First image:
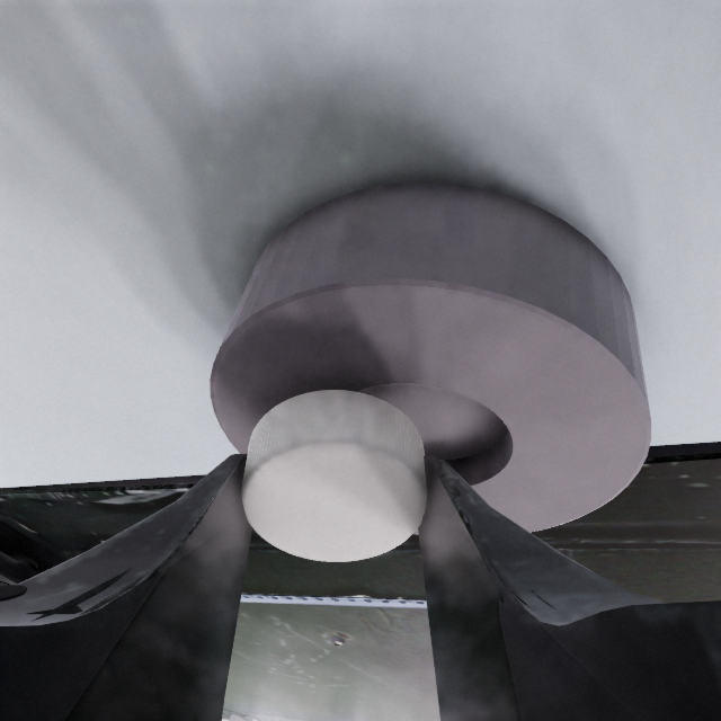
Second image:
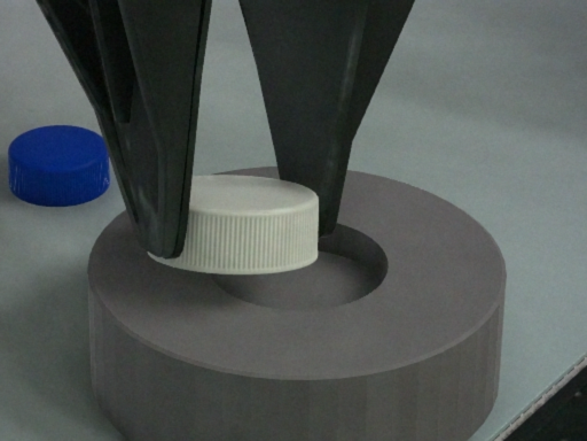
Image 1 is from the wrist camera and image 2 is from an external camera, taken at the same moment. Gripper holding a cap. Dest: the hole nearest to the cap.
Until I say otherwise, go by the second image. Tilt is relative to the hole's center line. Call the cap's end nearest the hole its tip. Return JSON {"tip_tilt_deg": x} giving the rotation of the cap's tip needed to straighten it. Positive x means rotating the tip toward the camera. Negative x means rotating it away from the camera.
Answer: {"tip_tilt_deg": -16}
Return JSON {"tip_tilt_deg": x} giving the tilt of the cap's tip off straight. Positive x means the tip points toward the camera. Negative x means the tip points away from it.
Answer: {"tip_tilt_deg": 16}
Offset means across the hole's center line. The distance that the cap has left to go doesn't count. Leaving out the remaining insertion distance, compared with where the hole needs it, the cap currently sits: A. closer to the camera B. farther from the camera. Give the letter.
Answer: A
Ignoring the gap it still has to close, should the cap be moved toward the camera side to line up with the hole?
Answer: No
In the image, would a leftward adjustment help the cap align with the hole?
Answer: No
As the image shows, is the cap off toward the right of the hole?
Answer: No
